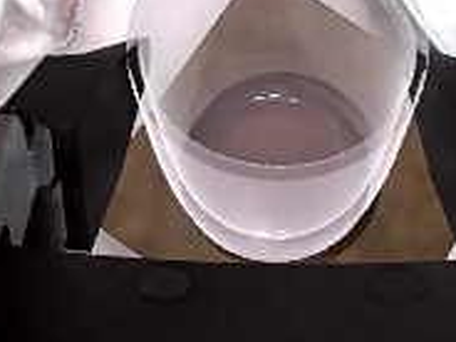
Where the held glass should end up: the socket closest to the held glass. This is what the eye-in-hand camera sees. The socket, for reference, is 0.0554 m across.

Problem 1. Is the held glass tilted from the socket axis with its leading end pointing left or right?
Right

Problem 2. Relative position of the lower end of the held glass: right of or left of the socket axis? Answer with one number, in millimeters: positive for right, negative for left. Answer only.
-2.7

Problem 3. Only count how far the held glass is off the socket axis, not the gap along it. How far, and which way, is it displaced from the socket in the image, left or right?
2.7 mm left

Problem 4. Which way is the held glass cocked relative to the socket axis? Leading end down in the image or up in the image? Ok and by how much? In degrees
Down, 21.1°

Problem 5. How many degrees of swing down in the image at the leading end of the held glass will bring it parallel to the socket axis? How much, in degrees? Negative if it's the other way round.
-21.1

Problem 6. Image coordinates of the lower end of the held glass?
(274, 172)

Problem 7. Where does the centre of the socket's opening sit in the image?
(282, 172)

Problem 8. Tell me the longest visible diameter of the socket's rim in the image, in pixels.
203 px

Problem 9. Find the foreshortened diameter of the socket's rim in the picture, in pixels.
198 px

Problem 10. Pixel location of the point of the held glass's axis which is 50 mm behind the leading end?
(276, 82)

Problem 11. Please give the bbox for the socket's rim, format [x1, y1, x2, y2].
[179, 72, 383, 272]

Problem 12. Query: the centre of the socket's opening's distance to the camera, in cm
20.3 cm

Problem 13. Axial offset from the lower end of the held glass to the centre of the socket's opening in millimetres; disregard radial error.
Unclear when looking along the axis: about 3 to 24 mm. A side view would settle it.

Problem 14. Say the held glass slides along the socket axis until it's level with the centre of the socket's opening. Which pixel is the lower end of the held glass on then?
(272, 172)

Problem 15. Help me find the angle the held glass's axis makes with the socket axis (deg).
21.4°
